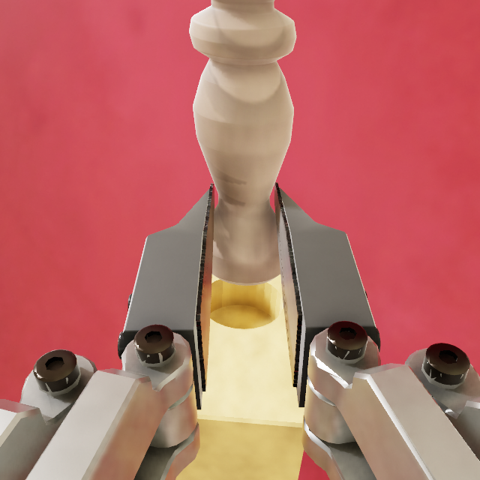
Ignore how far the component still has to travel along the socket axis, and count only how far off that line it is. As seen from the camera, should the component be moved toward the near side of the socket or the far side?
far

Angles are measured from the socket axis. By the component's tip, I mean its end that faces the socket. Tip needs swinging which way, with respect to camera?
Away from the camera.

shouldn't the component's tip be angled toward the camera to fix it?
no

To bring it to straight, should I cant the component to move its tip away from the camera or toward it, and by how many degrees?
Tip away from the camera, 2°
